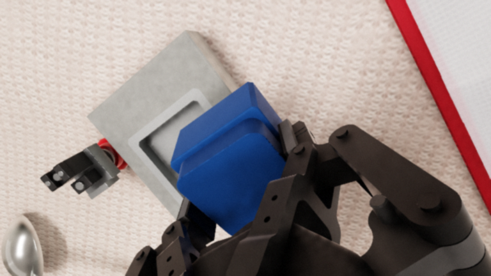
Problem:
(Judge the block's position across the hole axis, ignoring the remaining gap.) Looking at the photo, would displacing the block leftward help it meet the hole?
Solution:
Yes

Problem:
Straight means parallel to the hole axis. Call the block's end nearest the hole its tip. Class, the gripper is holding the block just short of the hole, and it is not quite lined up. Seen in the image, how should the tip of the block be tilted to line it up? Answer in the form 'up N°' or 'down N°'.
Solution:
down 13°

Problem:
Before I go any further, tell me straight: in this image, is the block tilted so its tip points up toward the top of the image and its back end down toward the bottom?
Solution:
Yes

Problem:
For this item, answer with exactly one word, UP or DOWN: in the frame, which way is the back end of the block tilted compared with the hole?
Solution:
DOWN

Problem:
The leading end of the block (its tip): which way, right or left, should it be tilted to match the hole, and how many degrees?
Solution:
Right, 10°

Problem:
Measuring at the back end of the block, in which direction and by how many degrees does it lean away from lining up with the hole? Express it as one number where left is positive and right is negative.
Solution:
-10°

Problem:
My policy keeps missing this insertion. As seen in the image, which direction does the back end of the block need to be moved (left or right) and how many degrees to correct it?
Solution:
Left, 10 degrees

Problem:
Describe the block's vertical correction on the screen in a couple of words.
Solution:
Move it down

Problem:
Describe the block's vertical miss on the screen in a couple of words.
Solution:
Too far up
